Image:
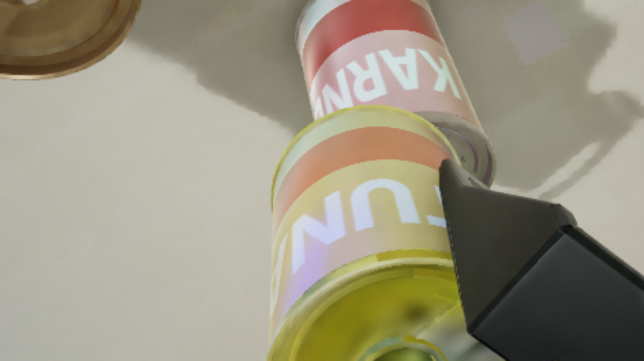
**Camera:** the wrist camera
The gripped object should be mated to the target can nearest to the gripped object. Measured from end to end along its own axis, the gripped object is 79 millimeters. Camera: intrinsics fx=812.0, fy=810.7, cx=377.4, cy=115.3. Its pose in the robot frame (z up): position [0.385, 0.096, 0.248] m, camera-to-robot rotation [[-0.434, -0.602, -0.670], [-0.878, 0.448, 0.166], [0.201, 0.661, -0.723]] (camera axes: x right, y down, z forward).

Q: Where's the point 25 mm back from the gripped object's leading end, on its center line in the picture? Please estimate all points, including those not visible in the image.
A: [377, 240]

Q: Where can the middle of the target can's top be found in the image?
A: [413, 183]

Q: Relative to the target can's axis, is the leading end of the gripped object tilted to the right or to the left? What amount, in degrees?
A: right, 0.8 deg

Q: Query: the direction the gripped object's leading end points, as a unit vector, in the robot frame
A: [-0.35, 0.08, -0.93]

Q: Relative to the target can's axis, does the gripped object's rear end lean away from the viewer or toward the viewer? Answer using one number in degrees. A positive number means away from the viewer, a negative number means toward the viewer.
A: -21.3

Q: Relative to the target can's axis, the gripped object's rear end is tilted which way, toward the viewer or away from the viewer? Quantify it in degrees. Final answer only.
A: toward, 21.3 deg

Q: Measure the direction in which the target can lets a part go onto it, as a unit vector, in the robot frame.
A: [0.00, 0.00, -1.00]

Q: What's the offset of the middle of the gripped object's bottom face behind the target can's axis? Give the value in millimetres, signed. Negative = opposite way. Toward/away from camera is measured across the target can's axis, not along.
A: -20.8

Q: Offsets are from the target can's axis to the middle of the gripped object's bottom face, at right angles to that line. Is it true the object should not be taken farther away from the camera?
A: No

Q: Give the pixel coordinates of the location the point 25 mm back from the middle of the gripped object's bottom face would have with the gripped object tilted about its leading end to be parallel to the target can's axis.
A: [387, 265]

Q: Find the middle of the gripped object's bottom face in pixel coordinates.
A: [368, 194]

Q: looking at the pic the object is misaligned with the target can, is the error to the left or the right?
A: to the left

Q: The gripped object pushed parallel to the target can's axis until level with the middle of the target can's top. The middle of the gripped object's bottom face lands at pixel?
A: [357, 151]

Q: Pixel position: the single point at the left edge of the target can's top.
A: [330, 208]
